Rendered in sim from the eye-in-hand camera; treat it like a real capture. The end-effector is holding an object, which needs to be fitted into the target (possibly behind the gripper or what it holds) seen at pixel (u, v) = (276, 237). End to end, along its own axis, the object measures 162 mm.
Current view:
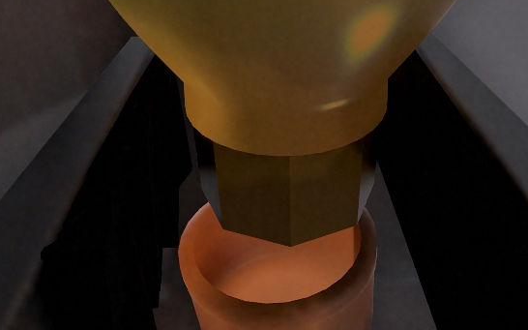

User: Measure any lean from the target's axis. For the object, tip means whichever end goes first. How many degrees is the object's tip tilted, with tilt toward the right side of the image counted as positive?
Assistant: -4°
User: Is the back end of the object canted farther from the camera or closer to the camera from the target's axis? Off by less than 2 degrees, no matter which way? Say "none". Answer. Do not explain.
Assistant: none
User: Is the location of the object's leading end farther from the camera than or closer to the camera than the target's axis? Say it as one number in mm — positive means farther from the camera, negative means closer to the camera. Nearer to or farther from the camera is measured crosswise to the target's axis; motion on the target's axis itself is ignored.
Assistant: 1.4
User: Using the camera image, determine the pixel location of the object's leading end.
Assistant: [287, 186]
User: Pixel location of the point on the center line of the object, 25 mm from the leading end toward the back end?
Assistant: [285, 27]
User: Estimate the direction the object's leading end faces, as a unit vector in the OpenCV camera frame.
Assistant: [0.03, 0.80, 0.61]
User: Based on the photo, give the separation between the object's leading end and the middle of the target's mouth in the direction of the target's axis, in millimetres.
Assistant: 8.7 mm
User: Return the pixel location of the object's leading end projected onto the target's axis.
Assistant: [271, 194]
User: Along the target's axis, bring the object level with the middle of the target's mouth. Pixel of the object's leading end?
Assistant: [292, 229]
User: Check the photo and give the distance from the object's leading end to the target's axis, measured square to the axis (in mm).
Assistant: 3.0 mm
